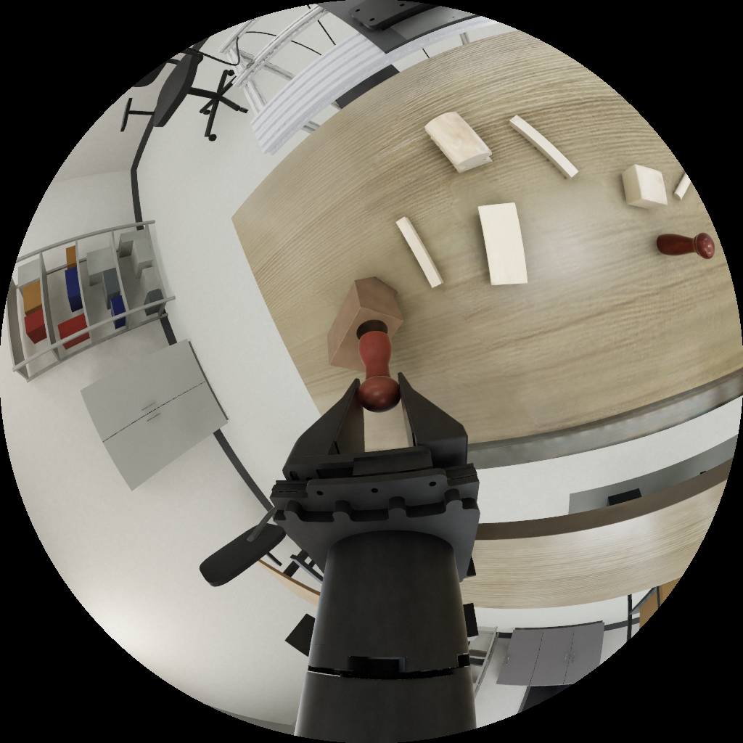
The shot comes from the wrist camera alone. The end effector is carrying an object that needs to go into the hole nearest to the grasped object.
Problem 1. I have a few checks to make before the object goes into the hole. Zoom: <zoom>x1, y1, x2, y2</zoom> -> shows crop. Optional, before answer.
<zoom>280, 290, 450, 460</zoom>
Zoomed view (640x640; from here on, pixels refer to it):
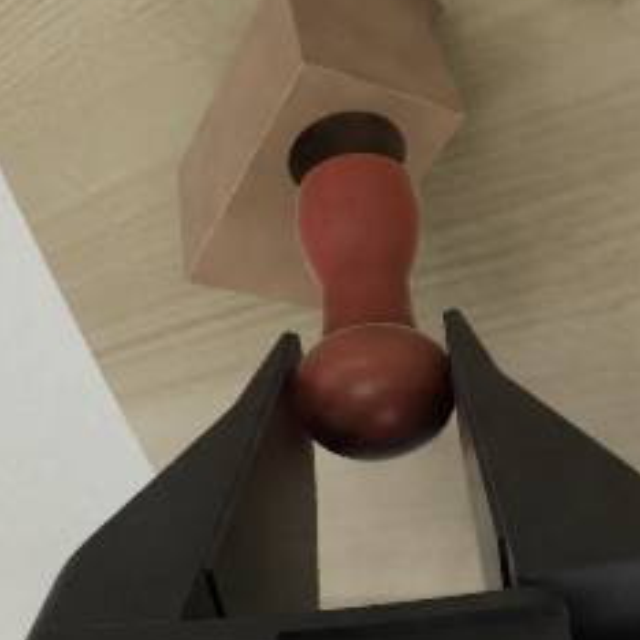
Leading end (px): (356, 196)

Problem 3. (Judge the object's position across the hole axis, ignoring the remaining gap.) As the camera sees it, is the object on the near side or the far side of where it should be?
the near side

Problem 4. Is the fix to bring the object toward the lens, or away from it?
Away from the lens, 4 mm.
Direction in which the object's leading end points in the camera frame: [-0.06, -0.77, 0.63]
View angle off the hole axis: 42 degrees
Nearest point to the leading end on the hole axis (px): (360, 208)
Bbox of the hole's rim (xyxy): [288, 110, 406, 201]
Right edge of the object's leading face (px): (416, 186)
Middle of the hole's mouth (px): (347, 158)

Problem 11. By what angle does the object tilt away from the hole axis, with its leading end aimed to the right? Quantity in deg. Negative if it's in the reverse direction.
6
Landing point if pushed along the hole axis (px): (344, 145)
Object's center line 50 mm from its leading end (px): (376, 407)
